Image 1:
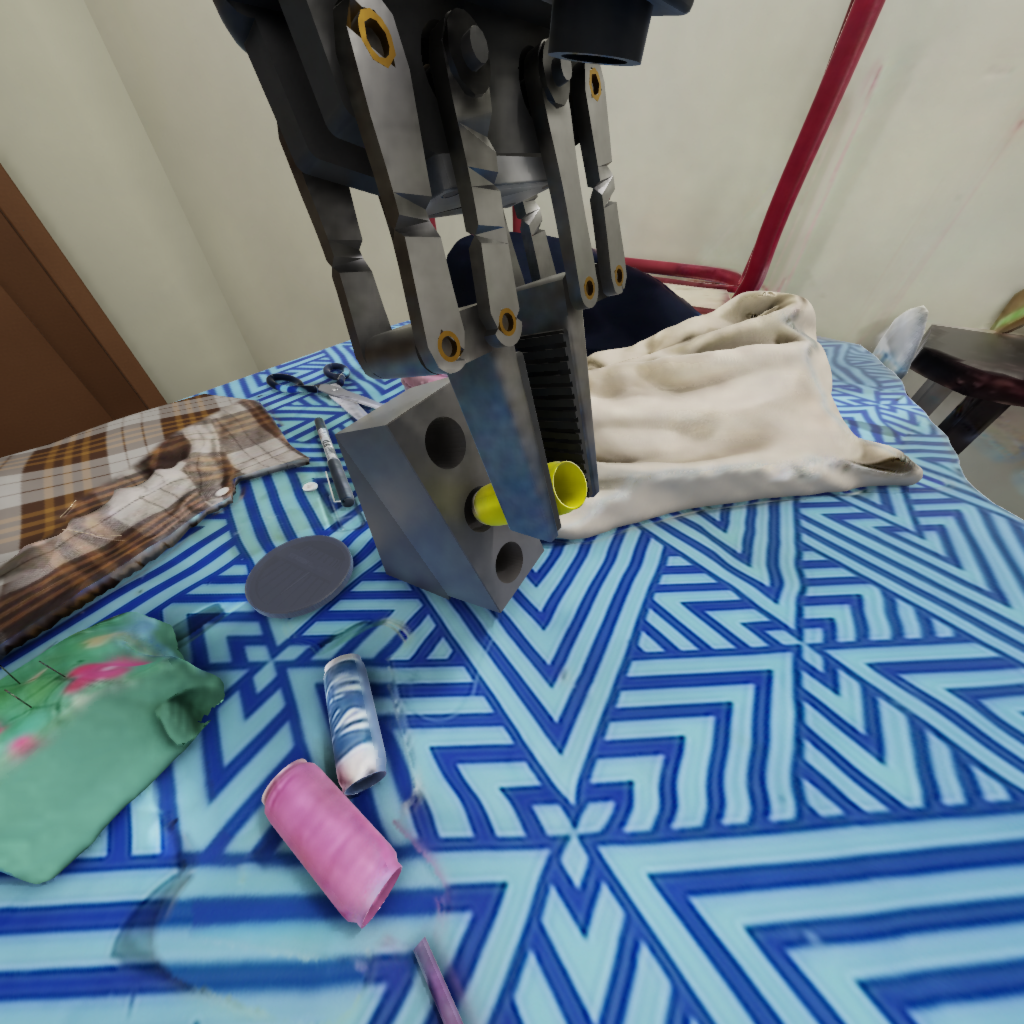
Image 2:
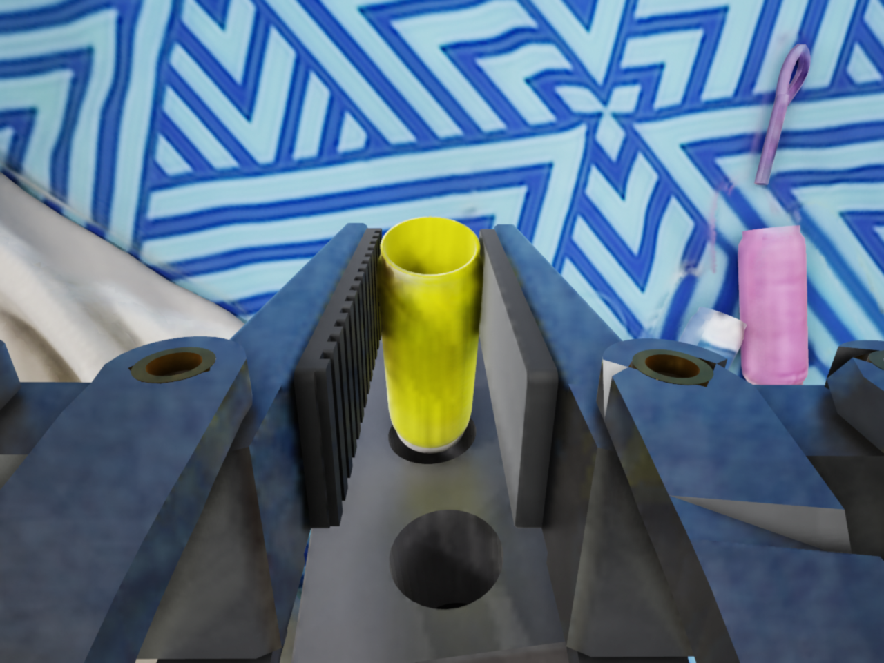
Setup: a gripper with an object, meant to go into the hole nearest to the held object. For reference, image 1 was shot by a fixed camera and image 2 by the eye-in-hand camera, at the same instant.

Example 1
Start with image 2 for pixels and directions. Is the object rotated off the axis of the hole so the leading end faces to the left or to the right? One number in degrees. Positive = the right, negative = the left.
-4
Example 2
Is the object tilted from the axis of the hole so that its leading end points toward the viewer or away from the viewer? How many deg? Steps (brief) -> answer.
If it were straight, the object would be seen about 51° from end-on
It's seen about 34° from end-on
Its rear end leans 51 - 34 = 17° toward the viewer, so its leading end points away from the viewer
=> away, 17°
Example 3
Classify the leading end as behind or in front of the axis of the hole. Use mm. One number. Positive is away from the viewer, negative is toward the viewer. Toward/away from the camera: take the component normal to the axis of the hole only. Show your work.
Image 2: leading end at [430, 422], hole at [432, 432]
Image 1: leading end at [487, 506], hole at [481, 509]
Let g be the gap along the axis, d the offset away from image 2's camera, and s the offset to the right in image 2
s ≈ -0.2 mm
In image 2 it looks 2.5 mm out along the axis: 0.76 g + 0.65 d = 2.5
In image 1 it looks -1.6 mm across the axis (down is positive): 0.75 d + 0.67 s = -1.6
Solving: g = 5.0 mm, d = -2.0 mm
=> -2.0
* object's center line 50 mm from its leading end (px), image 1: [556, 488]
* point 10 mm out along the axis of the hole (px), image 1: [496, 510]
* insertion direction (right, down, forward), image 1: [-0.76, -0.06, 0.65]
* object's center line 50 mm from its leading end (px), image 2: [430, 275]
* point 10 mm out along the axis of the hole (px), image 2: [428, 402]
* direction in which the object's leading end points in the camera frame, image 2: [-0.02, 0.69, 0.72]
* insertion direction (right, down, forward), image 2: [0.08, 0.86, 0.50]
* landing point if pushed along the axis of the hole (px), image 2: [432, 437]
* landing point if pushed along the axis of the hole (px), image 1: [480, 506]
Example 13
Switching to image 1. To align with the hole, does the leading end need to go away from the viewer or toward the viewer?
away
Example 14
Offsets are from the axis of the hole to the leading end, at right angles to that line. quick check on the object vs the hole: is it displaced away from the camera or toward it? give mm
toward the camera, 1.2 mm
